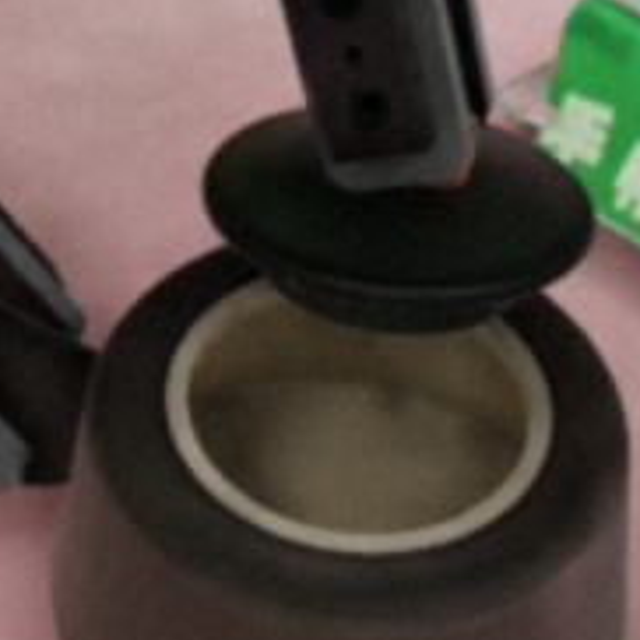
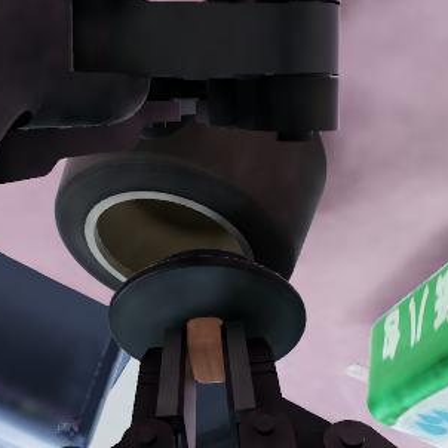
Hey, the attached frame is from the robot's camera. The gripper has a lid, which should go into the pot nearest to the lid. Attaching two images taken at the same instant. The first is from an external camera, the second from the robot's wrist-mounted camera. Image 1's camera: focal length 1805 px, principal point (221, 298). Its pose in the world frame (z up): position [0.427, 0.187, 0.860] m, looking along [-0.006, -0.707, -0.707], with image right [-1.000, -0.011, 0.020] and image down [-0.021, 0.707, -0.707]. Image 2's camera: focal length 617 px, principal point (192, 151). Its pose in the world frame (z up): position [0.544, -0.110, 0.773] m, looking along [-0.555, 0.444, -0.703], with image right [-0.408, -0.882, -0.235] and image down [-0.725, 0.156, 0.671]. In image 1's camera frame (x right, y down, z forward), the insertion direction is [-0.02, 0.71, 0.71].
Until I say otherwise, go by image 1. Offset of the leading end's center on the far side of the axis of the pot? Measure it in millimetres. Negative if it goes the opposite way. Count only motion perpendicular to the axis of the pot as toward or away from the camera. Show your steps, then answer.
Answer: Image 1: leading end at (389, 262), pot at (358, 397)
Image 2: leading end at (206, 291), pot at (168, 252)
Let g be the gap along the axis, d the offset away from image 1's camera, and s the offset to the right in image 1
s ≈ 2.4 mm
In image 1 it looks 21.6 mm out along the axis: 0.67 g + 0.74 d = 21.6
In image 2 it looks 7.7 mm out along the axis: 0.82 g - 0.29 d + 0.5 s = 7.7
Solving: g = 13.8 mm, d = 16.7 mm
Answer: 16.7
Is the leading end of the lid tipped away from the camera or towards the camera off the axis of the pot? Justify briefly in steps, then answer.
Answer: Leading end at (389, 262)
10 mm back along its center line: (396, 207)
If it were straight, that would be at (394, 215)
The difference has a component of 9.6 px away from the camera
At about 4.33 px/mm, that's 9.6 / 4.33 = 2.2 mm
Its tail end leans asin(2.2 / 10) = 13° that way, so its leading end points towards the camera
Answer: towards
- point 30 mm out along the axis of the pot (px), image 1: (373, 258)
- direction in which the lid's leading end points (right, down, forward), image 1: [-0.06, 0.84, 0.54]
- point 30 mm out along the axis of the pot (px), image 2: (142, 328)
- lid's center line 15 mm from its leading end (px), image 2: (206, 331)
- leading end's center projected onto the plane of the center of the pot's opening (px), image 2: (215, 256)
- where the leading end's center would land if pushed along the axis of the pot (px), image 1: (381, 323)
